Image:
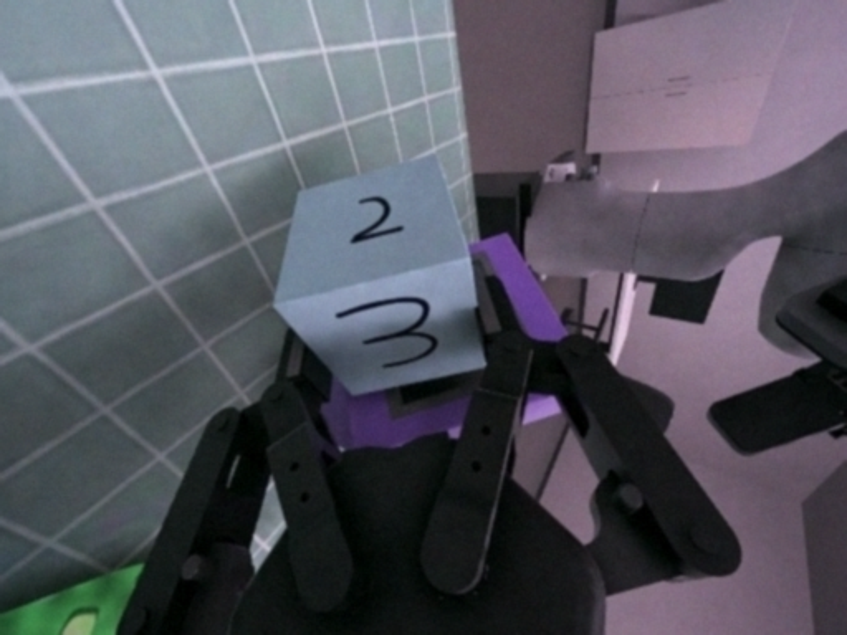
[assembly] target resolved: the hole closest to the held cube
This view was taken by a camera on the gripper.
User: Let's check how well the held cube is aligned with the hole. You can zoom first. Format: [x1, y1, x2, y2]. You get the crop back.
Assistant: [260, 170, 620, 530]
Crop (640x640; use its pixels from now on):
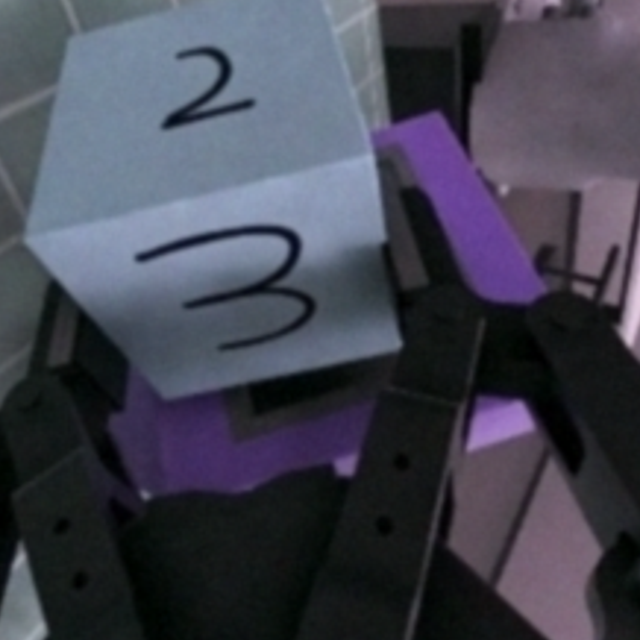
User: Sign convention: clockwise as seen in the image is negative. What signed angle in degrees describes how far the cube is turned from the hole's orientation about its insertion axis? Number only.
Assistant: -7
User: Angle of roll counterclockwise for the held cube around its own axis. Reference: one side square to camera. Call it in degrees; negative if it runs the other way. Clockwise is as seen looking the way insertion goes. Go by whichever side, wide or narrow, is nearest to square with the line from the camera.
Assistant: -12
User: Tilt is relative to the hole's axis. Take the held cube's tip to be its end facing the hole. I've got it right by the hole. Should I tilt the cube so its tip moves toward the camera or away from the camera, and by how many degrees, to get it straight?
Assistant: Tip away from the camera, 6°
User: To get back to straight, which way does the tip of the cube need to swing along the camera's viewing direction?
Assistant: Away from the camera
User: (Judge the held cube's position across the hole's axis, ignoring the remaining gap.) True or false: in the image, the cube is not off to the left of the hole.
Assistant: False
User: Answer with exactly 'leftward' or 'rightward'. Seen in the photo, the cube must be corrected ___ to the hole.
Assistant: rightward
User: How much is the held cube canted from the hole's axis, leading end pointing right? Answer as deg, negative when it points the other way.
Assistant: 0
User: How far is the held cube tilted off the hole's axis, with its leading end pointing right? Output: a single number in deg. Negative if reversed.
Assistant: 0
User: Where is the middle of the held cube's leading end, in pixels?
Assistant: [268, 273]
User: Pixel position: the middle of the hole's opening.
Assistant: [326, 273]
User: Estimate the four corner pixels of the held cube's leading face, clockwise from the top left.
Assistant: [167, 214], [352, 169], [402, 350], [164, 401]
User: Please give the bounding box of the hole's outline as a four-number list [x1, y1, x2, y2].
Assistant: [202, 157, 482, 419]
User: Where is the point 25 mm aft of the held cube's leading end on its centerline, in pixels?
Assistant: [245, 218]
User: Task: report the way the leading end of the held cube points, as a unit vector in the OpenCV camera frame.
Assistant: [0.21, 0.60, 0.77]
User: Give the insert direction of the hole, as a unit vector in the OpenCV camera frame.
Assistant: [0.18, 0.53, 0.83]
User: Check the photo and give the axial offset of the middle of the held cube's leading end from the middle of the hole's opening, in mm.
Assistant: 6.4
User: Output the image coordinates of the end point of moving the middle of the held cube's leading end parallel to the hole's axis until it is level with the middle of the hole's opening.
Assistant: [272, 283]
